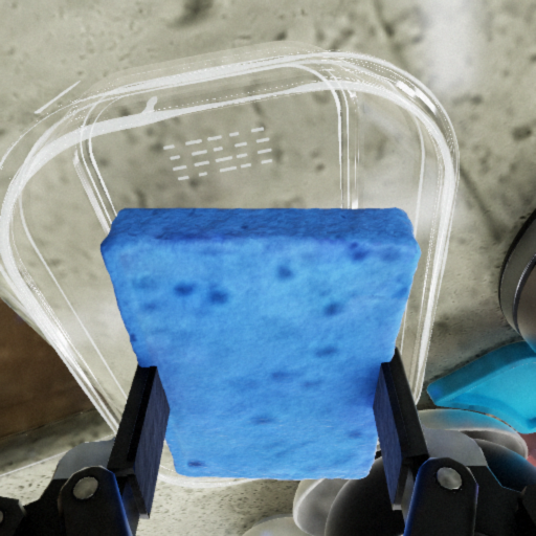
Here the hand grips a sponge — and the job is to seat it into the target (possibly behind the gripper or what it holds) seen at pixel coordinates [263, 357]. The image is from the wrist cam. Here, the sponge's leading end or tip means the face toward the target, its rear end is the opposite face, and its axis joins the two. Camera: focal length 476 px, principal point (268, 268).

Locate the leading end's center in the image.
(268, 353)

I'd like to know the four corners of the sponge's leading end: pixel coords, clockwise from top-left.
(112, 204), (415, 201), (365, 445), (183, 442)

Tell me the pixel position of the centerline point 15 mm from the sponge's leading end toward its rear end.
(267, 394)

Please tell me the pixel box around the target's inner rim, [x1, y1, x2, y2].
[11, 89, 444, 483]

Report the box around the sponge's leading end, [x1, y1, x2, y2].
[112, 201, 415, 445]

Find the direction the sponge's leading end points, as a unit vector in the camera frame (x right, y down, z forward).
[0.03, -0.66, 0.75]

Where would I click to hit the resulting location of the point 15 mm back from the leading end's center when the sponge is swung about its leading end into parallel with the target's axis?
(277, 394)

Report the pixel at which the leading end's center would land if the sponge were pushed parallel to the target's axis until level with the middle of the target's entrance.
(263, 329)

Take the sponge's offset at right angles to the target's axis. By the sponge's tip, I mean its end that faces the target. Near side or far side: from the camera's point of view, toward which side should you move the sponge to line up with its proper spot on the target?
Far side

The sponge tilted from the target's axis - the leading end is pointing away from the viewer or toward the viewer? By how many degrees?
away, 2.2 deg

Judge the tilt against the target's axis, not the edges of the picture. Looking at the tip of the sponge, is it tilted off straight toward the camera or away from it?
Away

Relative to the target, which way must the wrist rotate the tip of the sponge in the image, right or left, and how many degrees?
Left, 11.7 degrees

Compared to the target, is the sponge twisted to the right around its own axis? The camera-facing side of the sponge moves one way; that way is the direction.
yes

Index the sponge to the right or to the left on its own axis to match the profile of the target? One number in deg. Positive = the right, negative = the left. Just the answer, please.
-5.1

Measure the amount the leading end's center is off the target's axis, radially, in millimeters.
14.9 mm
